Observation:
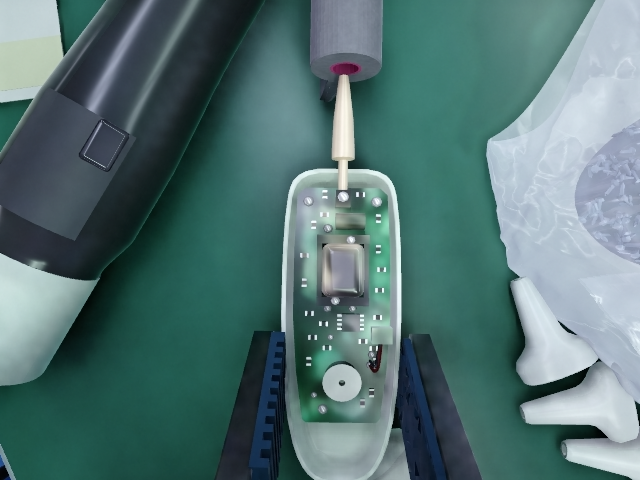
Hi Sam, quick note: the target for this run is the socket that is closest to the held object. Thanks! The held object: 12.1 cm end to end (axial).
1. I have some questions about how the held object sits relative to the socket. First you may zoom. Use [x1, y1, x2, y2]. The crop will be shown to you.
[280, 40, 420, 180]
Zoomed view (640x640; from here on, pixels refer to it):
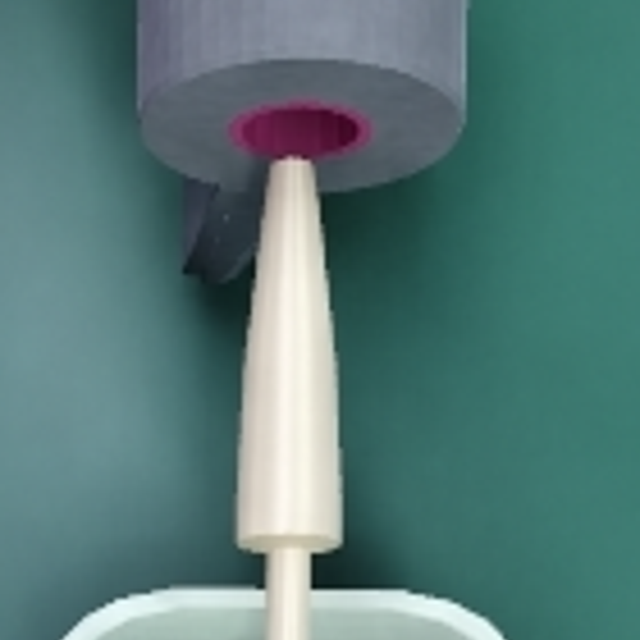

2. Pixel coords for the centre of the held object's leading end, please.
(291, 166)

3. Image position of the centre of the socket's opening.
(300, 132)

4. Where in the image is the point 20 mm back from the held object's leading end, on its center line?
(289, 474)

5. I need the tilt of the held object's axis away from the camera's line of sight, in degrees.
67

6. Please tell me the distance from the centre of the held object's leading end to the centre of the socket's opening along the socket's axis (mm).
1

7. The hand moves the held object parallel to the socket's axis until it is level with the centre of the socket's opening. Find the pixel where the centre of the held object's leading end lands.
(292, 147)

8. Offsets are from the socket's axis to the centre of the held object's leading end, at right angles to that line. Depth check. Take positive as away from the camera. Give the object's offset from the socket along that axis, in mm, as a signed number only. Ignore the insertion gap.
+2

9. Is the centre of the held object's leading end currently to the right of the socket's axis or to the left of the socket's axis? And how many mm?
1 mm left

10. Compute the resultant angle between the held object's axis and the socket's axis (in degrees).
1
